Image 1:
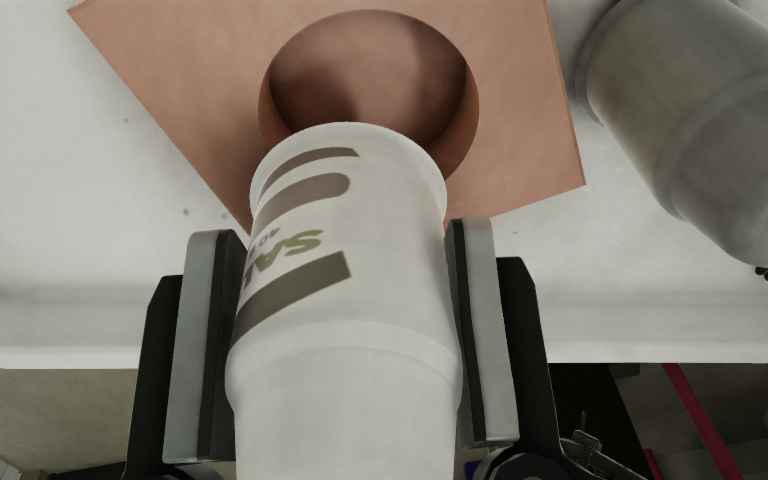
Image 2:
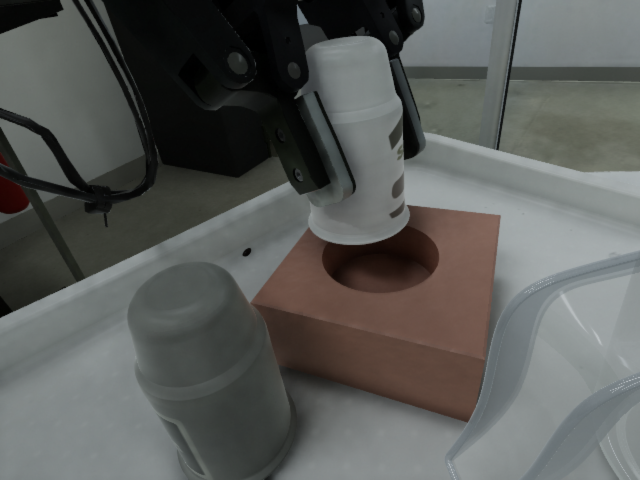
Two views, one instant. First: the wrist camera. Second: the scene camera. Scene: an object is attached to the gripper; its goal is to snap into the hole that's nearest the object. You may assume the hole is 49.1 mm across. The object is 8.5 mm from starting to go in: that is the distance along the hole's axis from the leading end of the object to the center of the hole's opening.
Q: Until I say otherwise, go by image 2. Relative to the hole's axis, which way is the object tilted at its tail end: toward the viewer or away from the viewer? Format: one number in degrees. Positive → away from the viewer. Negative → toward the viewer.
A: +1
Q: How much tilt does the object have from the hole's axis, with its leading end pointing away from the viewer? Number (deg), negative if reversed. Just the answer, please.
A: -1
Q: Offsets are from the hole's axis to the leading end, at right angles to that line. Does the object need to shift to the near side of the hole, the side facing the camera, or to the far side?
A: near
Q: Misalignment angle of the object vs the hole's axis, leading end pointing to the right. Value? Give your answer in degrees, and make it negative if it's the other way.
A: +1
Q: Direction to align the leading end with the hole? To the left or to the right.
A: Right
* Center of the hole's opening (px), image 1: (369, 122)
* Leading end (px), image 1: (349, 202)
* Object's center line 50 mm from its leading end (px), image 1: (347, 395)
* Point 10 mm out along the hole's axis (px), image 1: (370, 146)
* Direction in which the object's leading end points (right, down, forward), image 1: [-0.04, -0.69, 0.72]
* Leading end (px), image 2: (358, 219)
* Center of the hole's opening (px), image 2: (379, 253)
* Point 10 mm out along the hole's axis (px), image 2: (378, 234)
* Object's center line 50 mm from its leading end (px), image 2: (348, 106)
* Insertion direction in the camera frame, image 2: [0.11, 0.82, 0.57]
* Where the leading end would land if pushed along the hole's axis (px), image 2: (359, 235)
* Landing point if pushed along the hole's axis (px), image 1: (349, 180)
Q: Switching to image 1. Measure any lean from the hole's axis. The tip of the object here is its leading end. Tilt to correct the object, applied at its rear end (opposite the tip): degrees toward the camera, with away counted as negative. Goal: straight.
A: 2°
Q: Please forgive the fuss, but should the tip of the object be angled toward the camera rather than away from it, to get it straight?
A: No
